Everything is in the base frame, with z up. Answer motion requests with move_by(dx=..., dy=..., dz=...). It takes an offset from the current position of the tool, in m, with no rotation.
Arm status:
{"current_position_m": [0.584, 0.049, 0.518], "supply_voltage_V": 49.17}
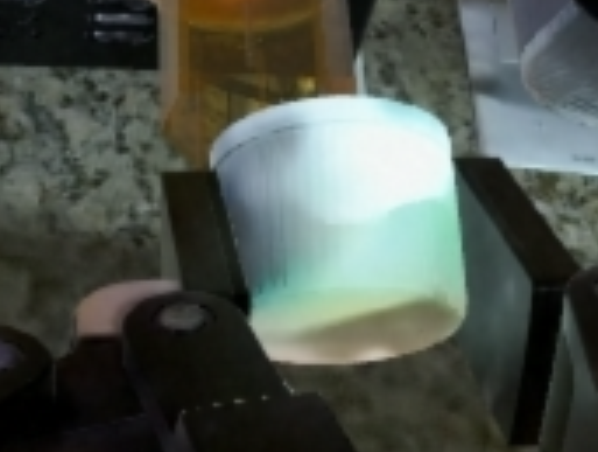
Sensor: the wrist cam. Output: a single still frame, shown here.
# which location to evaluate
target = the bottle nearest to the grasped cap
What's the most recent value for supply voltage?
49.17 V
